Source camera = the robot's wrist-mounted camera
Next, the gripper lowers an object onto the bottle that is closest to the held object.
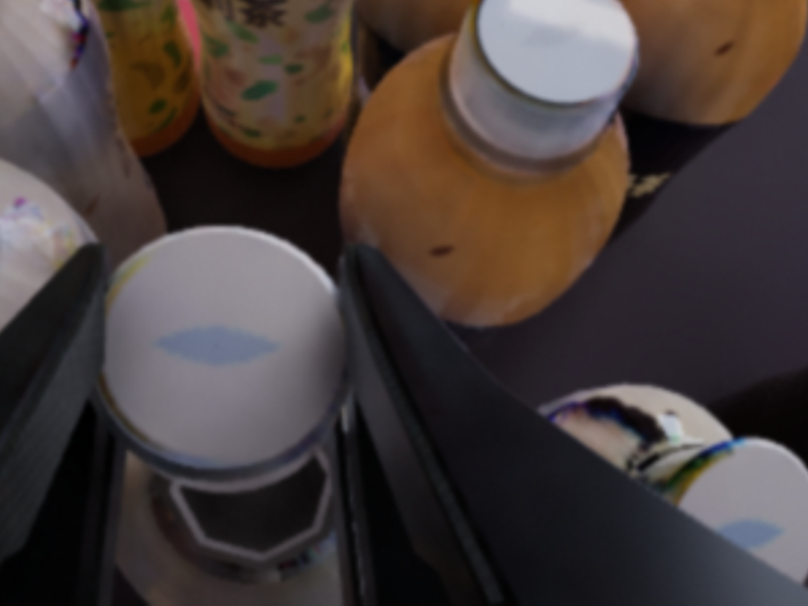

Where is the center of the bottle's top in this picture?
(254, 483)
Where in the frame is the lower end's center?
(225, 379)
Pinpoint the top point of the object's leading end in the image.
(227, 271)
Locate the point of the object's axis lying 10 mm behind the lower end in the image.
(221, 362)
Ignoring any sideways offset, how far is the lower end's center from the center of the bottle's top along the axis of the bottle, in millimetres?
Unclear when looking along the axis: about 1 to 14 mm. A look from the side would settle it.
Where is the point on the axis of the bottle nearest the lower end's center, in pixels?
(254, 482)
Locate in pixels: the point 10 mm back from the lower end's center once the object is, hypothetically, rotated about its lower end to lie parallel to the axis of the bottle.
(222, 366)
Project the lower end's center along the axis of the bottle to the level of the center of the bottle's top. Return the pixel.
(227, 387)
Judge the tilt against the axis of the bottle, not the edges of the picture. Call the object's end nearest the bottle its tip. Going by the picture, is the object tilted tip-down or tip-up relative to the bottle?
tip-down
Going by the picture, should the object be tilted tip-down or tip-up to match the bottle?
tip-up
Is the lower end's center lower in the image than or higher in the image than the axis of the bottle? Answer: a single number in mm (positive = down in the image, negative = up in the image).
-13.9
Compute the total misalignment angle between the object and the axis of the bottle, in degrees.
3
